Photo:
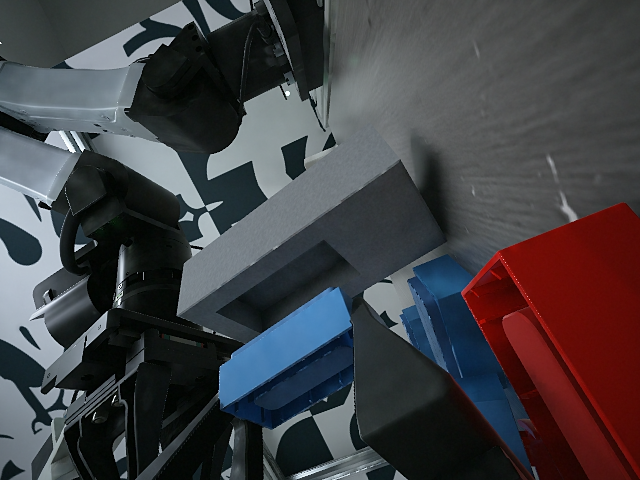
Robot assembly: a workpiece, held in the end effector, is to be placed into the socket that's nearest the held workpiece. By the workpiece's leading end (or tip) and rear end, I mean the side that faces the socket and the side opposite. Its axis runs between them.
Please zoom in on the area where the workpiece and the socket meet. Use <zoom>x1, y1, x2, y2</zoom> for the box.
<zoom>170, 190, 400, 420</zoom>
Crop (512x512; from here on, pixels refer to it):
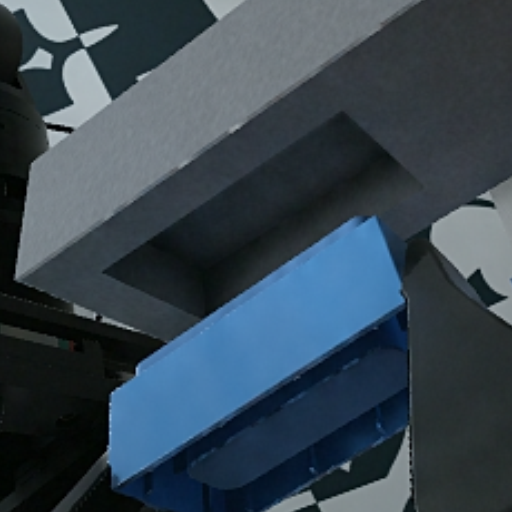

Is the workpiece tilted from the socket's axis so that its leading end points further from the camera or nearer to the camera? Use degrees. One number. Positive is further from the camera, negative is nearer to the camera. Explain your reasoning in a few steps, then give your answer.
Leading end at (283, 319)
20 mm back along its center line: (301, 409)
If it were straight, that would be at (300, 415)
The difference has a component of 5.7 px nearer to the camera
At about 2.35 px/mm, that's 5.7 / 2.35 = 2.4 mm
Its rear end leans asin(2.4 / 20) = 7° that way, so its leading end points further from the camera
Answer: 7

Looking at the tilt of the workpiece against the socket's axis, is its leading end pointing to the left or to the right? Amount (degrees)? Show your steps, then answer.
Leading end at (283, 319)
20 mm back along its center line: (301, 409)
If it were straight, that would be at (300, 415)
The difference has a component of 2.0 px to the right
At about 5.53 px/mm, that's 2.0 / 5.53 = 0.4 mm
Its rear end leans asin(0.4 / 20) = 1° that way, so its leading end points to the left
Answer: Left, 1°

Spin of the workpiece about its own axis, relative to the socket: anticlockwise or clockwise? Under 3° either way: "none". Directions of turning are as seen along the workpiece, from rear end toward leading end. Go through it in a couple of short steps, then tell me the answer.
Across its leading end, its midline runs from (175, 390) to (400, 242)
Matched to the socket, that would run from (177, 391) to (398, 240)
So it's rolled about 1° clockwise
Answer: none

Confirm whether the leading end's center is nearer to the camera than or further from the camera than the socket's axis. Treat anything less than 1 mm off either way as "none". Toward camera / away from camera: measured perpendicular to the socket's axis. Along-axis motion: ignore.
Further

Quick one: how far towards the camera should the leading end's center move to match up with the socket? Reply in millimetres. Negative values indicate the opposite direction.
4.0

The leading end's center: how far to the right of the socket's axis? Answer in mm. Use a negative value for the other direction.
0.4

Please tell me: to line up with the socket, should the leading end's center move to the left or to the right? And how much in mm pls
Left, 0.4 mm

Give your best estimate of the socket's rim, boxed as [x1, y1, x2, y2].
[100, 109, 425, 321]

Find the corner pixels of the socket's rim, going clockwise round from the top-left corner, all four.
(100, 272), (342, 109), (425, 187), (206, 321)

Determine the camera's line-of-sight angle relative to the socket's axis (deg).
53°

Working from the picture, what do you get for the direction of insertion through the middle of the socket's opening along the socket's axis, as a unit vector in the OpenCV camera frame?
[-0.21, -0.67, 0.71]

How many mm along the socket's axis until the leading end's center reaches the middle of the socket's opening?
20.3 mm

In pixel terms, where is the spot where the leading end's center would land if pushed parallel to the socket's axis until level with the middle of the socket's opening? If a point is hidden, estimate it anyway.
(269, 239)

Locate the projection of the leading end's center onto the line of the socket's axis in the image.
(279, 309)
